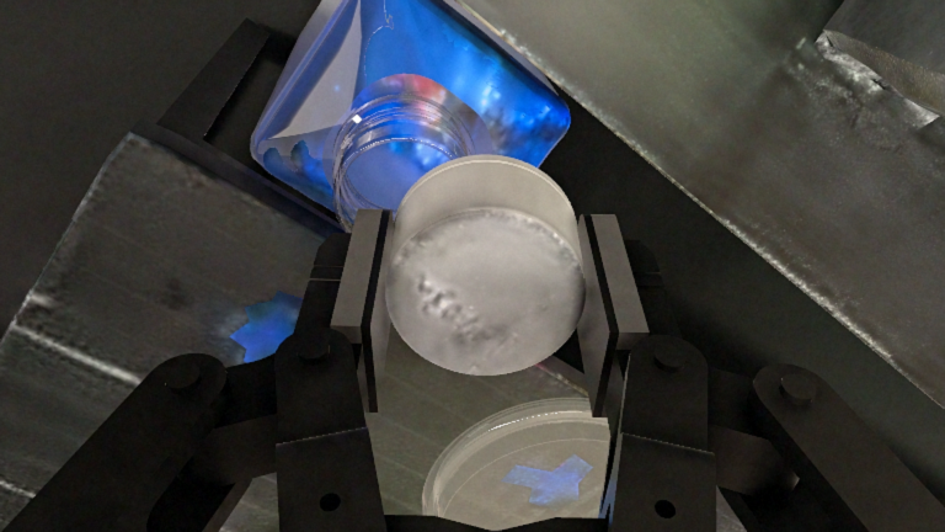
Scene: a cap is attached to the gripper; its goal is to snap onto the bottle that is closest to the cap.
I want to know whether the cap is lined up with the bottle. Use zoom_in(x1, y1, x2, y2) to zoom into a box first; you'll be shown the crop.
zoom_in(240, 0, 670, 430)
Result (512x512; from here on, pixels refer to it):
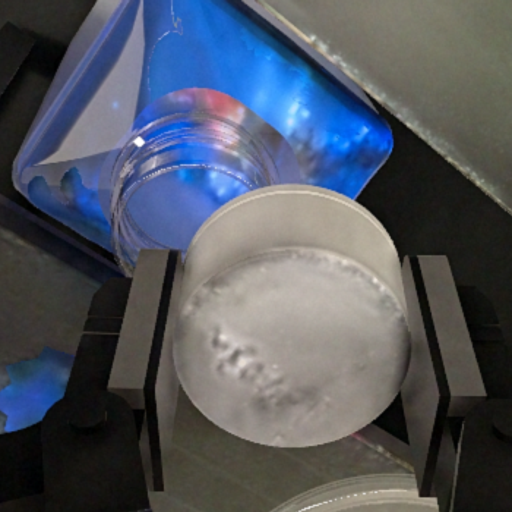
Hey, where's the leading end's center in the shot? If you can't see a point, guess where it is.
(291, 286)
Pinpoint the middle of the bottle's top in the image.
(195, 241)
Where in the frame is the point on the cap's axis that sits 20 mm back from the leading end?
(291, 345)
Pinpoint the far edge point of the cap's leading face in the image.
(300, 376)
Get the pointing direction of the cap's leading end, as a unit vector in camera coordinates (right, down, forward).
[0.01, -0.52, 0.86]
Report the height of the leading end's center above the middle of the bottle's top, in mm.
18 mm
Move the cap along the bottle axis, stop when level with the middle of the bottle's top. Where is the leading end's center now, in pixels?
(281, 244)
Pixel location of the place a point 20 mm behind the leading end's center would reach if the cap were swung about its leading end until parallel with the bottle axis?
(304, 344)
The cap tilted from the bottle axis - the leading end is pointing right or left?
Right
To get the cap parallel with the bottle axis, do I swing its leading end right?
No
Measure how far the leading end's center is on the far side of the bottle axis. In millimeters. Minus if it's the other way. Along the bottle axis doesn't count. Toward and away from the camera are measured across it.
3
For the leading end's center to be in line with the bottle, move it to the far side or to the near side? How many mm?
Near side, 3 mm
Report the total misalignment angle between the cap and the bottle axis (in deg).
6°
